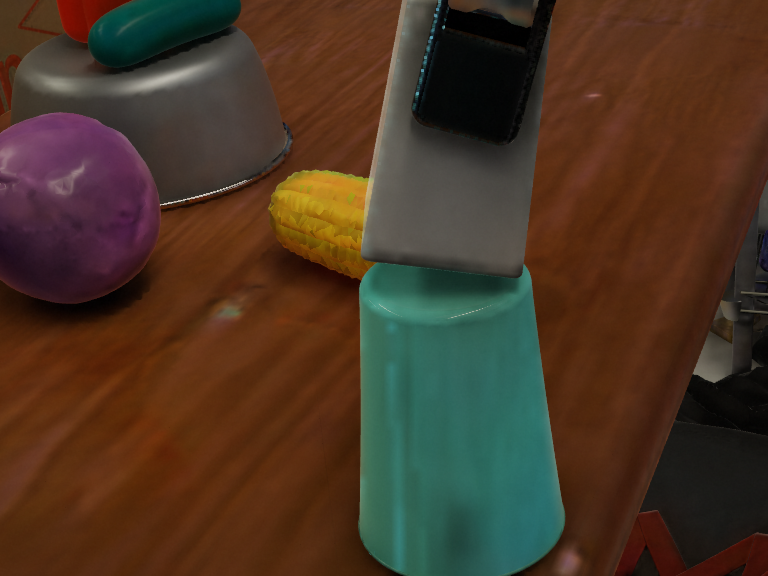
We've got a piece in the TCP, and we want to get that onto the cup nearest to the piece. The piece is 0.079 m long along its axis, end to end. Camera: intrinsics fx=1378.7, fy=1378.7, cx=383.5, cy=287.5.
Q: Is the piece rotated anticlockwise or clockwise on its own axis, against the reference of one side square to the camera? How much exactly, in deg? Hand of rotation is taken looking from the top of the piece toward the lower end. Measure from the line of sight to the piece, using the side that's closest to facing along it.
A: Anticlockwise, 4 degrees

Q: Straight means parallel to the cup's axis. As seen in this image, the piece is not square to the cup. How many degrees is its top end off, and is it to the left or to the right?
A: 12 degrees, to the right

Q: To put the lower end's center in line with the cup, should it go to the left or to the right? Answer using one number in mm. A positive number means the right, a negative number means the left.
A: 0.4

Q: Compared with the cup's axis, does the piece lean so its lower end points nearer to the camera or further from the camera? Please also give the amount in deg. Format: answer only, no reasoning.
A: Nearer, 1 degree

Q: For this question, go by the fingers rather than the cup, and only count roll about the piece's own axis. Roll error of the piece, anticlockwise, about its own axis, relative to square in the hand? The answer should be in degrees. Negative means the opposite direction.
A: 8

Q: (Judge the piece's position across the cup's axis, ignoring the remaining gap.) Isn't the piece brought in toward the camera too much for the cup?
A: No

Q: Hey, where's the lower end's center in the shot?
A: [439, 238]

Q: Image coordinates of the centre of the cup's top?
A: [444, 275]

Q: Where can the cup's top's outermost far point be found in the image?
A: [441, 239]

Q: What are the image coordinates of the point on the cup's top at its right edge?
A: [529, 269]

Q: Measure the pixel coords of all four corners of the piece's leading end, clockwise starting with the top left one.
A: [365, 199], [511, 217], [522, 281], [359, 262]

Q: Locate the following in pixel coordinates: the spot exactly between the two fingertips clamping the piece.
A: [473, 106]

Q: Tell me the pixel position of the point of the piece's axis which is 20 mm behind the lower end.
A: [452, 155]

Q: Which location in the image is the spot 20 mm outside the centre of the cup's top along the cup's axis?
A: [438, 192]

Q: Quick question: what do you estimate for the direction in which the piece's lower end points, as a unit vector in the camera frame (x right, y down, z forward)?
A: [-0.12, 0.89, 0.44]

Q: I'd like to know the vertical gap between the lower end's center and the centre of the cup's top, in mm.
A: 6.5 mm

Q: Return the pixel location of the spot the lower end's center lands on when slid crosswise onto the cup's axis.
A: [442, 249]

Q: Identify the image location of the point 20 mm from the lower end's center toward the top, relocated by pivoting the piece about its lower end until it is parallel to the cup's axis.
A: [433, 155]
